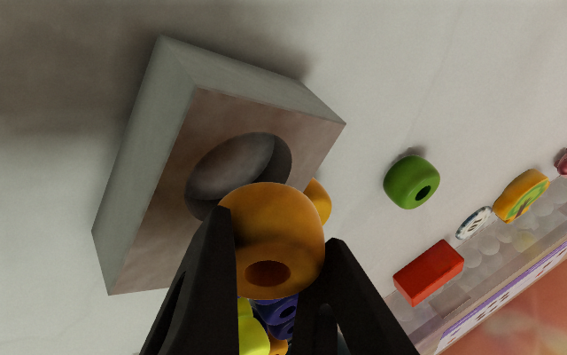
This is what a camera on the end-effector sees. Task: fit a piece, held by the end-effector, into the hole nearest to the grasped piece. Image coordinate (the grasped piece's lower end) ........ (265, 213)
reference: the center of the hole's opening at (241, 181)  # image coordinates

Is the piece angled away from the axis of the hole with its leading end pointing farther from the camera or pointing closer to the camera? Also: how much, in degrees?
12° farther

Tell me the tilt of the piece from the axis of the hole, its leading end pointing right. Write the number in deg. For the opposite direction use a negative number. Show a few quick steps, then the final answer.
Leading end at (265, 213)
10 mm back along its center line: (266, 244)
If it were straight, that would be at (283, 241)
The difference has a component of 16.4 px left
At about 4.08 px/mm, that's 16.4 / 4.08 = 4.0 mm
Its back end leans asin(4.0 / 10) = 24° that way, so its leading end points right
Final answer: 24
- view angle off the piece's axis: 48°
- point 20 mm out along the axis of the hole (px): (274, 230)
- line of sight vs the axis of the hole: 50°
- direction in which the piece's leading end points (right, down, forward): [-0.06, -0.68, 0.73]
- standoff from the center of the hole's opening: 14.0 mm
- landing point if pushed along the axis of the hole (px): (242, 180)
